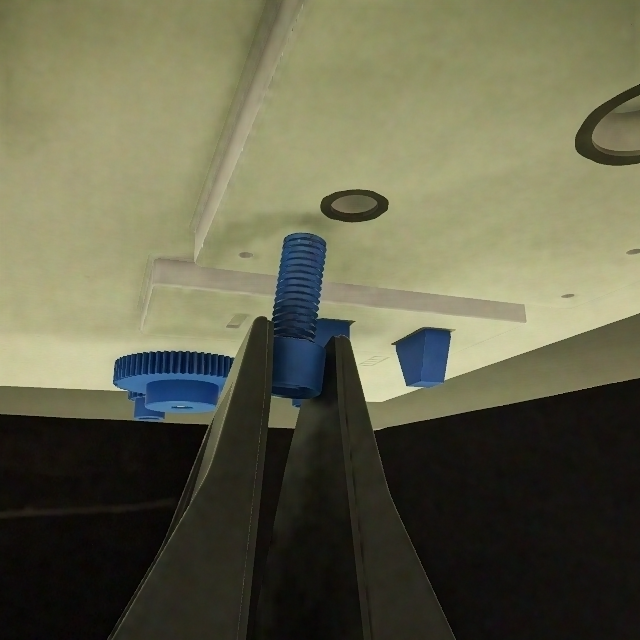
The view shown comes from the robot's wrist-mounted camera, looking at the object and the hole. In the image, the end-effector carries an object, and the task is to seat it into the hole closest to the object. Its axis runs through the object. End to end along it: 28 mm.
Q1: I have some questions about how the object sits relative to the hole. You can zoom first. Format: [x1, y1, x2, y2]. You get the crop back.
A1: [110, 110, 400, 400]
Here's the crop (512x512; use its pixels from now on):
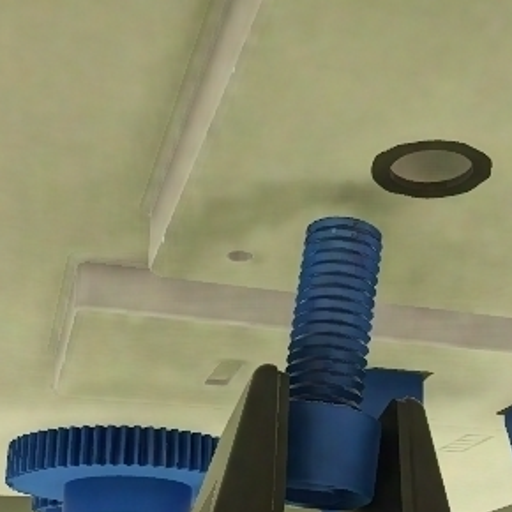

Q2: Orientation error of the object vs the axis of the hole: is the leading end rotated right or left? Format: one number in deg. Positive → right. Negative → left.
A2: 7.1

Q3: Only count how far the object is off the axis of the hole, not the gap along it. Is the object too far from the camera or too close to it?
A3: Too far from the camera, by 2.0 mm.

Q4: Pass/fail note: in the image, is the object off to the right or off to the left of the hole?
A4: Off to the left

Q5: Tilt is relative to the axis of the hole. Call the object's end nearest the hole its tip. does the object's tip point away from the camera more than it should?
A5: yes

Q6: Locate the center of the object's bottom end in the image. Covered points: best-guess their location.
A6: (345, 234)

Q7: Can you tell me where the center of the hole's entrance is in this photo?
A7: (431, 170)

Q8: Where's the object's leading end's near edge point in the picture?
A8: (343, 215)

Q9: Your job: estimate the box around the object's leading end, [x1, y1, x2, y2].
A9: [306, 215, 383, 251]

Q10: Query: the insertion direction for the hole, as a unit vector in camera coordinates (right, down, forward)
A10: [-0.02, -0.96, 0.29]

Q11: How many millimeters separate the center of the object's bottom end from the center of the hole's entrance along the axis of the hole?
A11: 6.1 mm

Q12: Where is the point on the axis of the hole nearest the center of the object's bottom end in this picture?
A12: (433, 223)

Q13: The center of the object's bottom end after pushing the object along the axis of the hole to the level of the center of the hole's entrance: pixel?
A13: (344, 182)
